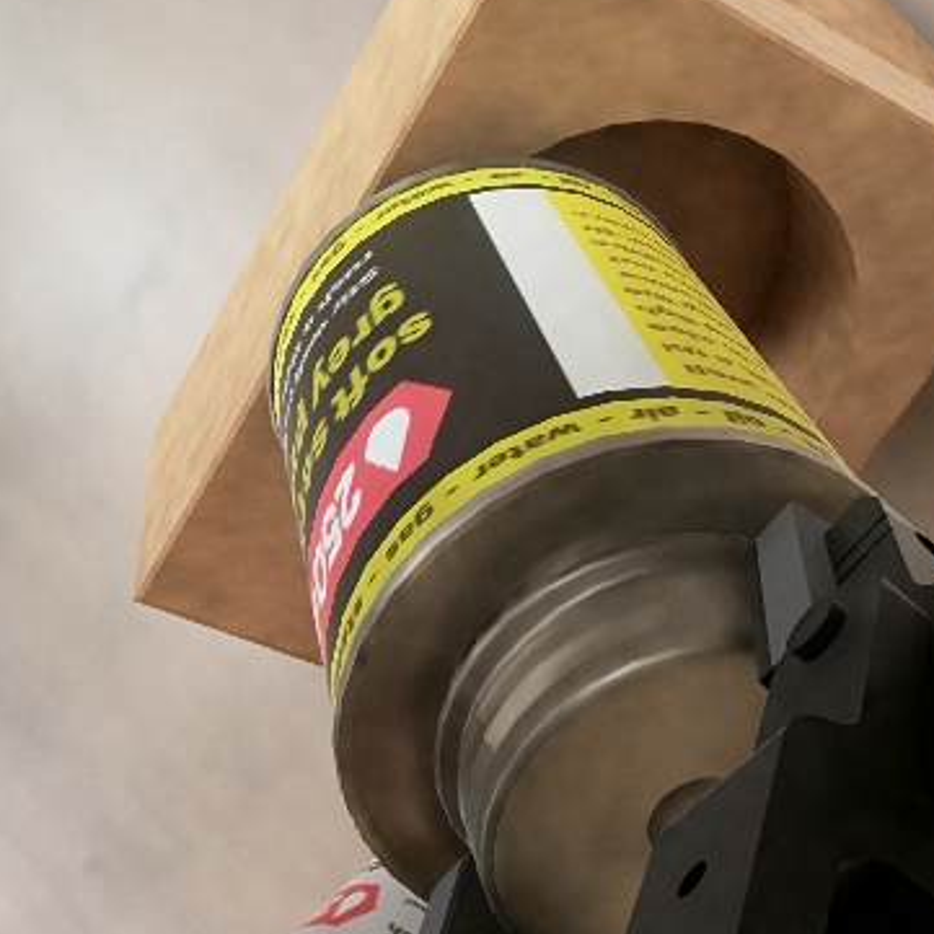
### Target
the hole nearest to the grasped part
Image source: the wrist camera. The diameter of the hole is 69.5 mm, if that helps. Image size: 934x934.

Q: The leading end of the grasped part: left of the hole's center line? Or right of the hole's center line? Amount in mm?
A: left, 23 mm
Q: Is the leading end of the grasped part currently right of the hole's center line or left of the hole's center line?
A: left
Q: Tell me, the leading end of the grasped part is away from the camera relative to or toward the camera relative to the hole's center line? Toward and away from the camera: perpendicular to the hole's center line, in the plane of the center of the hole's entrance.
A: toward
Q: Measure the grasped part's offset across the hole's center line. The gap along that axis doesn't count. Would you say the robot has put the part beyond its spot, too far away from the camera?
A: No
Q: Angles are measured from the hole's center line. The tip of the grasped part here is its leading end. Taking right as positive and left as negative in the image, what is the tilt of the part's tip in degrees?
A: -5°
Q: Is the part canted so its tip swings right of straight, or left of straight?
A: Left
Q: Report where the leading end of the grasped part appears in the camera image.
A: (490, 364)
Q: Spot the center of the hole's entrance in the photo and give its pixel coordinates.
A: (641, 334)
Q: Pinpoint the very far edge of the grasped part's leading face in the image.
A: (555, 531)
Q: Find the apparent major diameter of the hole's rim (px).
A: 451 px
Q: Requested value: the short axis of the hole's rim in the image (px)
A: 389 px
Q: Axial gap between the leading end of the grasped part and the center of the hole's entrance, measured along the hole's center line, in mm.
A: 6 mm
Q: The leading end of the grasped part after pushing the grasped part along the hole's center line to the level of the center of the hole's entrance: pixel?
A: (485, 345)
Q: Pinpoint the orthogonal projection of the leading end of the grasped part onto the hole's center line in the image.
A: (650, 352)
